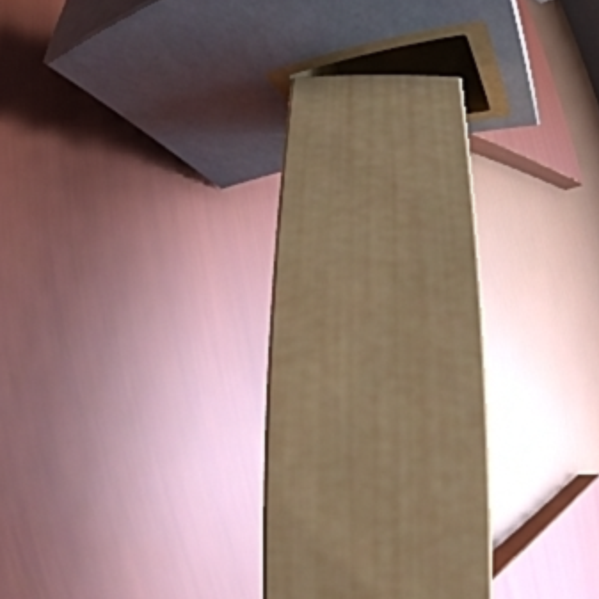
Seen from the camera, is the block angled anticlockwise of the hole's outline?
No
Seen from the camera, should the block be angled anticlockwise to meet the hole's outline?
Yes
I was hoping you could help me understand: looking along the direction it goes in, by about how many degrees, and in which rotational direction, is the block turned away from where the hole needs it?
20° clockwise
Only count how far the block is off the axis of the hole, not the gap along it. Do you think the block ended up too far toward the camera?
No
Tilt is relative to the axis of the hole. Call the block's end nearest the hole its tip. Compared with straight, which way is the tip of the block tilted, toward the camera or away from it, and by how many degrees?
Away from the camera, 6°
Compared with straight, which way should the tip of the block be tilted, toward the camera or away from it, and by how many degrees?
Toward the camera, 6°
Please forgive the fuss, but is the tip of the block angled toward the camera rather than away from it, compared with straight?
No
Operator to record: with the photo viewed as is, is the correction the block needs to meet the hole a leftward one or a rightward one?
Rightward
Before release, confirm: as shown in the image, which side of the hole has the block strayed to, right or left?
Left
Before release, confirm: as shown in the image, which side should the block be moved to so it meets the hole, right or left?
Right
